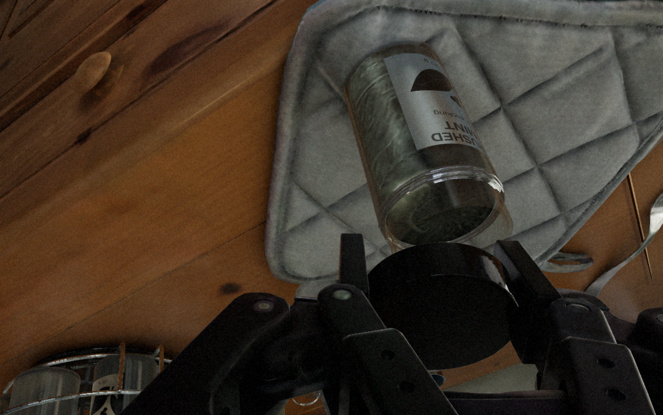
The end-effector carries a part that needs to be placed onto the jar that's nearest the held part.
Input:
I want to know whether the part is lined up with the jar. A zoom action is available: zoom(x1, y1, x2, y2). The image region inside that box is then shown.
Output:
zoom(270, 95, 590, 415)
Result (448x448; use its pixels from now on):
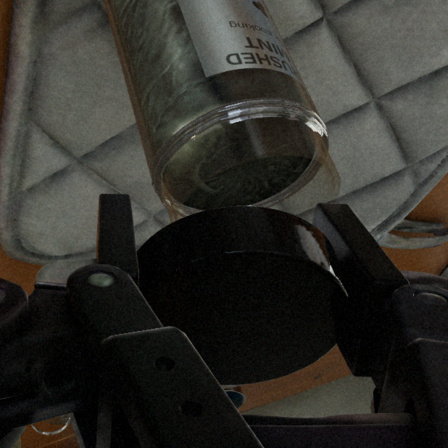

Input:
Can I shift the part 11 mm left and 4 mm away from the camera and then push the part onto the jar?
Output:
Not yet. That move goes the wrong way. Swing the part's tail end 5.7 degrees right and 13.1 degrees away from the camera, pivoting on its leading end. Shift the part 11 mm right and 4 mm away from the camera. Then slide it straight on.

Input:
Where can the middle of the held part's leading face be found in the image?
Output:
(230,279)

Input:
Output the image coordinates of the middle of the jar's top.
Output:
(255,207)

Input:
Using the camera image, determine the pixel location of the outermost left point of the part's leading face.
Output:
(131,301)

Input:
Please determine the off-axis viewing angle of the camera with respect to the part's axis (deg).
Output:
50.9

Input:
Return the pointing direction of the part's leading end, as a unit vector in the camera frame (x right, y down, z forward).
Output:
[0.02, -0.65, 0.76]

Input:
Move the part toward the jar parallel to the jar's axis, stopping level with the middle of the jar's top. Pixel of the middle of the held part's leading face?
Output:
(209,213)

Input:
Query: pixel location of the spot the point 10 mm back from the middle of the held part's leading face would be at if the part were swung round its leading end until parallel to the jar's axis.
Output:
(243,321)

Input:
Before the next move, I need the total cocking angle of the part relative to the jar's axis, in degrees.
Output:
14.3
